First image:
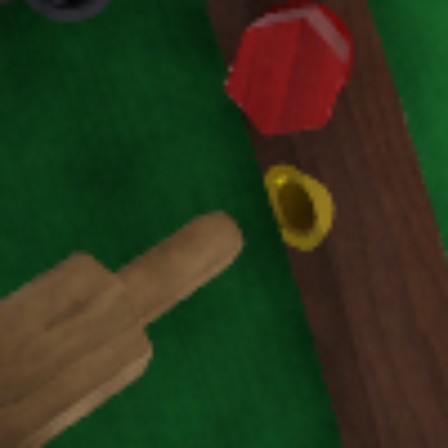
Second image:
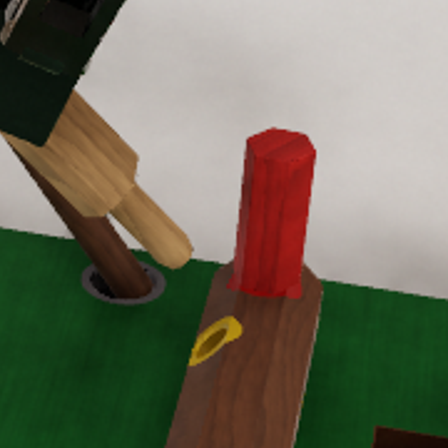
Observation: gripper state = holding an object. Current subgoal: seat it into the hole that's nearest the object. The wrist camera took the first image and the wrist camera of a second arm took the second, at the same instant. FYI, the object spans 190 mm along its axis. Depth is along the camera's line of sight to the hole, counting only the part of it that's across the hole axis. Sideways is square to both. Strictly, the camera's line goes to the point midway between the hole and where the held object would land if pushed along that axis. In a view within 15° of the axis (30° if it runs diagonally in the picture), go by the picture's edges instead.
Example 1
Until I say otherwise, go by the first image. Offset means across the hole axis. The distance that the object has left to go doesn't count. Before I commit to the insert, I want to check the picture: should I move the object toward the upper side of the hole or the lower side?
Move it toward the lower side in the picture.
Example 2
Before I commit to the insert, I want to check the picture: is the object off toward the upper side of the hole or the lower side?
It's off toward the upper side in the picture.
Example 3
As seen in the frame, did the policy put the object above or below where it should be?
Above
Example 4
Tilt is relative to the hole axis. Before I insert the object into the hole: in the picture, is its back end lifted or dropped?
Dropped
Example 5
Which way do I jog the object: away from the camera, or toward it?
away
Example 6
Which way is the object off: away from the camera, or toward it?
toward
